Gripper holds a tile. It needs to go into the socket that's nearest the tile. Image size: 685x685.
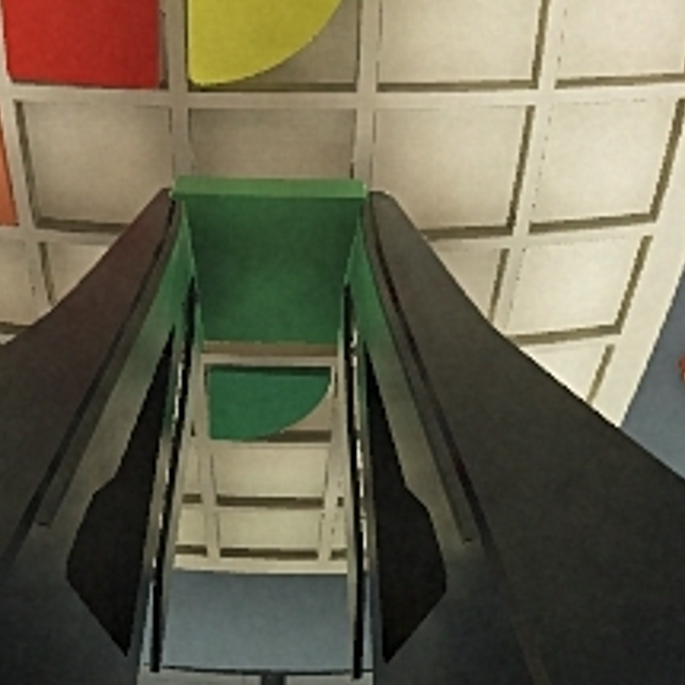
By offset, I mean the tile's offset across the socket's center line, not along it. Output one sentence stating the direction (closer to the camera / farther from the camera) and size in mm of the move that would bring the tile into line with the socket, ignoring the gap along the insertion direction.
Move it 2.4 mm farther from the camera.
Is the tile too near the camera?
Yes
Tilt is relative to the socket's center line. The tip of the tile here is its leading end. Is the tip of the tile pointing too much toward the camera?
No
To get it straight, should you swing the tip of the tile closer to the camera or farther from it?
closer
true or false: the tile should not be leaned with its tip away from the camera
true
